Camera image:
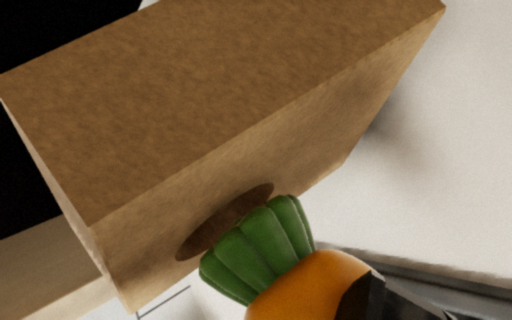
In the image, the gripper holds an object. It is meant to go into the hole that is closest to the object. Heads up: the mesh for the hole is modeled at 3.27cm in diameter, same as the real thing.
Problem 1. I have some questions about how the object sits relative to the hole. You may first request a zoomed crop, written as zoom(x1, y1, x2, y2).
zoom(110, 100, 330, 320)
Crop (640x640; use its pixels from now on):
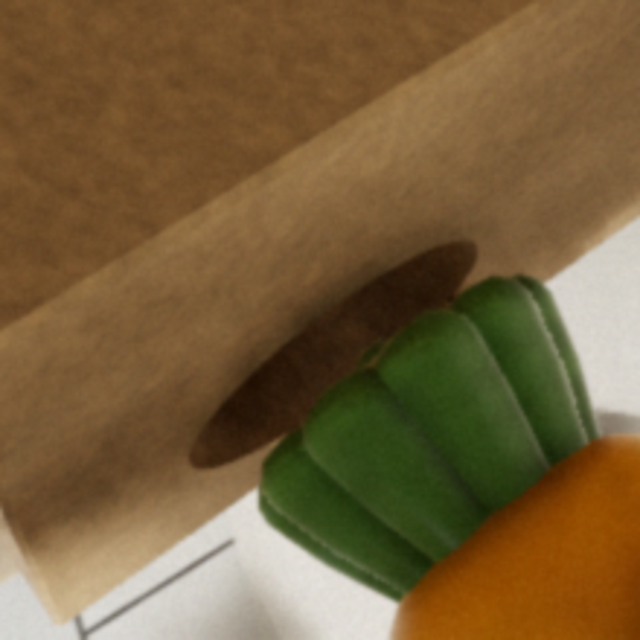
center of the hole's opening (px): [337, 356]
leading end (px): [367, 352]
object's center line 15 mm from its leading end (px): [474, 488]
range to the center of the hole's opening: 14.0 cm
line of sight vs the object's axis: 79°
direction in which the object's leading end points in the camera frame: [-0.62, -0.74, 0.26]
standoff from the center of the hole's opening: 2.7 mm
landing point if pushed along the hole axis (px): [348, 329]
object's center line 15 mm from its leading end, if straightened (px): [473, 490]
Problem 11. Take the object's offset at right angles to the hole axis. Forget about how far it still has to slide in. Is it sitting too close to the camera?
Yes
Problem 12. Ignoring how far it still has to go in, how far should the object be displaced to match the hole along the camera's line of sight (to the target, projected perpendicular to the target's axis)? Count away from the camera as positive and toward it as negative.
+6.2 mm
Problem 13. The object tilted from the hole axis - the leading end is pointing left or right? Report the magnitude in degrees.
1° left
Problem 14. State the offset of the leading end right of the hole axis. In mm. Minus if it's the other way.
+2.3
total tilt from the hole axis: 1°
